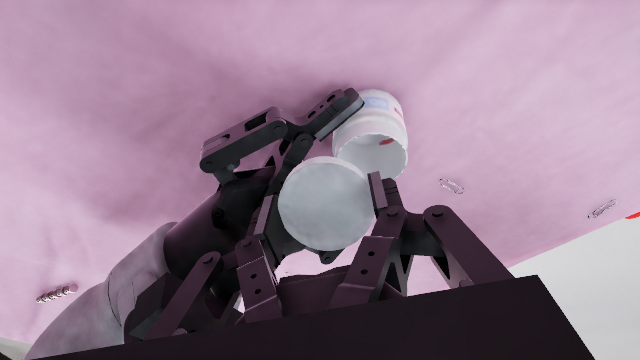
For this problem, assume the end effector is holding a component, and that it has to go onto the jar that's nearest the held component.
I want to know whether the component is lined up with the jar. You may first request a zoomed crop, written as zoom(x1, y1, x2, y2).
zoom(170, 80, 430, 340)
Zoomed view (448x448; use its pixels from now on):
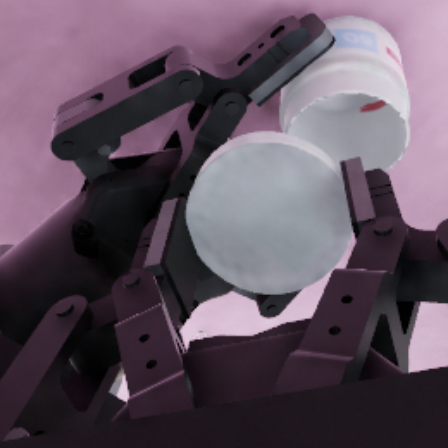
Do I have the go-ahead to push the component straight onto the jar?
Not yet. Tilt the component's rear end 24 degrees further from the camera, pivoting on its leading end. Shift the component 26.7 mm to the right and 5.5 mm nearer to the camera. Then guide it straight on.
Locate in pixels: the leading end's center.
(270, 206)
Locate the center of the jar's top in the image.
(345, 141)
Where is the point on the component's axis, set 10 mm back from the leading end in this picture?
(268, 218)
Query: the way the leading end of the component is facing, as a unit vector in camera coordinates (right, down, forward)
[0.09, -0.35, 0.93]
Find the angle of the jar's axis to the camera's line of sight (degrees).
42
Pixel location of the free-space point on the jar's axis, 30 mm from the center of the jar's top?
(350, 201)
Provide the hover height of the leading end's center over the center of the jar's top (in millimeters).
26.6
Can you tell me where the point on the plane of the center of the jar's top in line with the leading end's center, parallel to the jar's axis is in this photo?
(272, 153)
